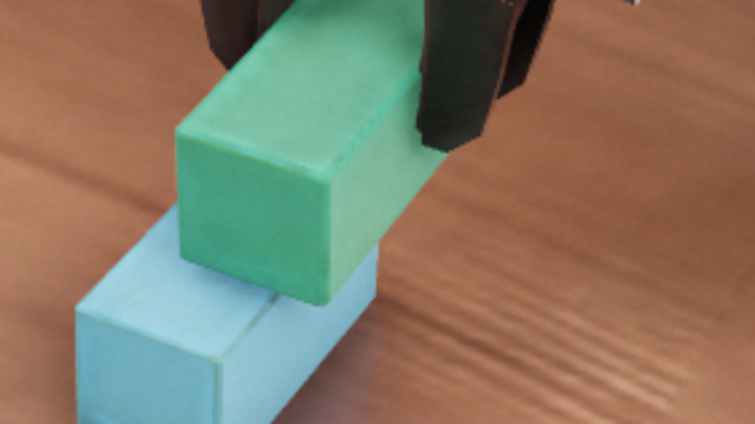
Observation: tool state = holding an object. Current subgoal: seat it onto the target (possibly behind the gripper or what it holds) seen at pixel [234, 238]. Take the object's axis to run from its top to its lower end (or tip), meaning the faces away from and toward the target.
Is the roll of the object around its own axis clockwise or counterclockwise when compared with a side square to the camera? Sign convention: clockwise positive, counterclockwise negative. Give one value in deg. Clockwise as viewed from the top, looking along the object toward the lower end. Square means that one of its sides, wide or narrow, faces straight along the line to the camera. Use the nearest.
27

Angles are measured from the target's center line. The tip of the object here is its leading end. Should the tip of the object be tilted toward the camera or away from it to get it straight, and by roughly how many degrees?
Toward the camera, 2°

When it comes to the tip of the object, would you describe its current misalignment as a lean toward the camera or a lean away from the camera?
Away

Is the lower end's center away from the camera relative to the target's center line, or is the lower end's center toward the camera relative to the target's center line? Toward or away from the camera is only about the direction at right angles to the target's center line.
away

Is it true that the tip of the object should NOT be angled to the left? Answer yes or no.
no

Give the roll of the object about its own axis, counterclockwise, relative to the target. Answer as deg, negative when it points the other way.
0

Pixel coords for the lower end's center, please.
(332, 188)

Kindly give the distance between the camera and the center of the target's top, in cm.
53.6 cm

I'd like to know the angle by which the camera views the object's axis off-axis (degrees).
51°

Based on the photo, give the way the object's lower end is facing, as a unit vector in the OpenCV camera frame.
[-0.06, 0.81, 0.59]

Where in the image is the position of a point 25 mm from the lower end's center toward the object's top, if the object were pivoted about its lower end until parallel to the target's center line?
(338, 73)

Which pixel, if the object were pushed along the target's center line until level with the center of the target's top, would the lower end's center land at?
(331, 201)
